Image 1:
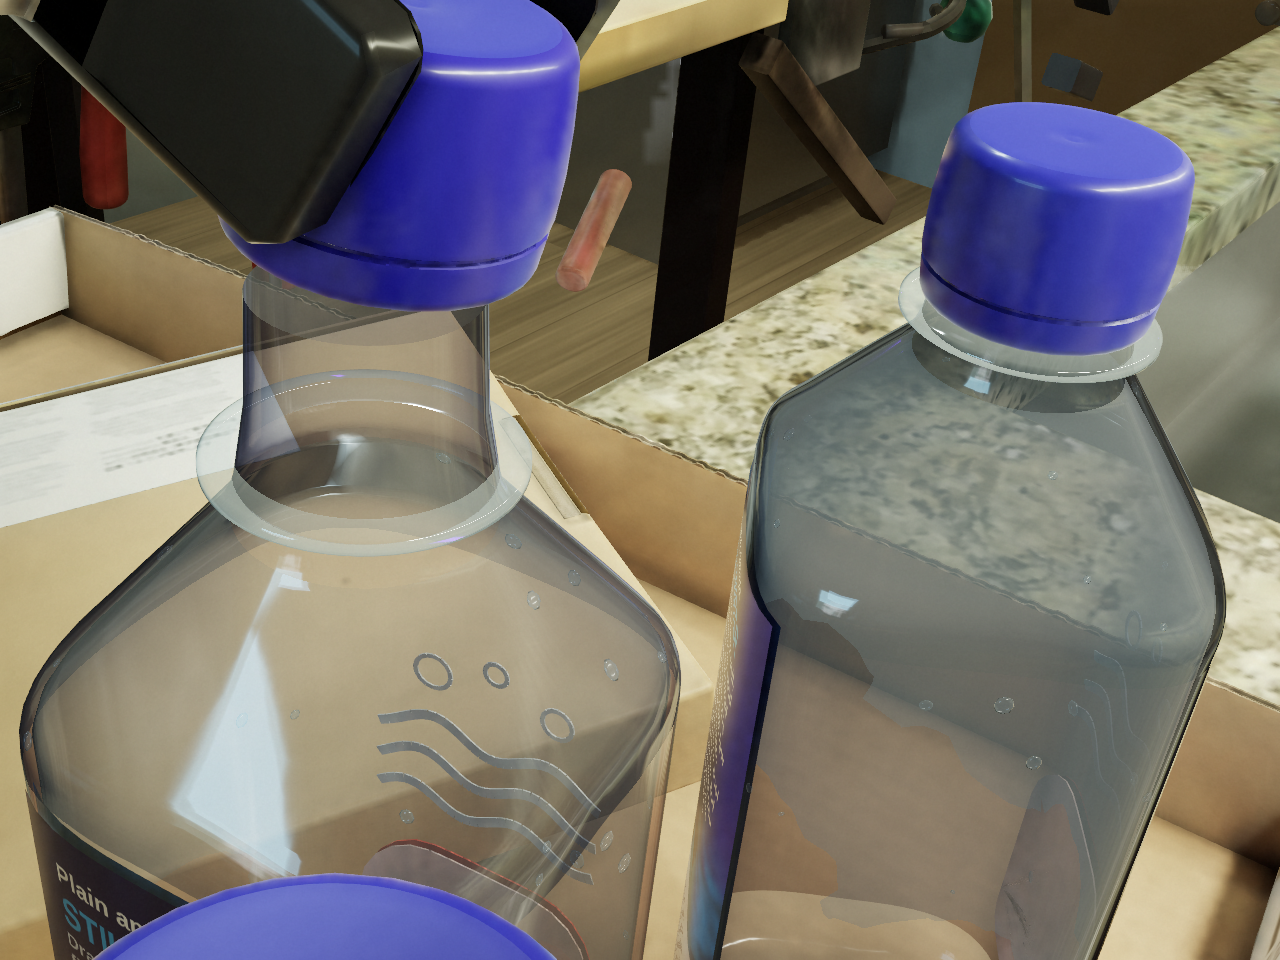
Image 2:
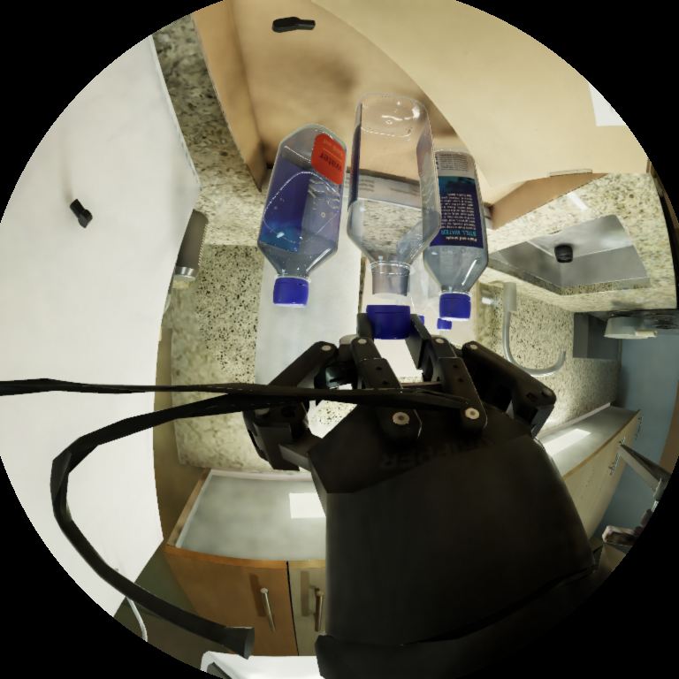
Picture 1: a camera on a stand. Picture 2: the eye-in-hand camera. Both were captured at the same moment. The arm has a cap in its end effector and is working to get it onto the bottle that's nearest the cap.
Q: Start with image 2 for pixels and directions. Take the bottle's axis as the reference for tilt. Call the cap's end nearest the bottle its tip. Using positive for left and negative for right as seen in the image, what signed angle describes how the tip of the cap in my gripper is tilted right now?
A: 3°
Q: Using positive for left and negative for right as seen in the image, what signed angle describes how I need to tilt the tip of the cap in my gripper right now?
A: -3°
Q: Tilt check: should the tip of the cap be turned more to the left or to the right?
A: right
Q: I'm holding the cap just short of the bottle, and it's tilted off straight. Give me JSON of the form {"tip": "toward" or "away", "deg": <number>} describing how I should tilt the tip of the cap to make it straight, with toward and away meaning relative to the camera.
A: {"tip": "away", "deg": 7}
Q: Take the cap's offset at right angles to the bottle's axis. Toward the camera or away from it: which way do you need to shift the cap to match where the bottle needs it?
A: Toward
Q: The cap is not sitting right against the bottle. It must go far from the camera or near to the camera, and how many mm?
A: Near to the camera, by 2 mm.
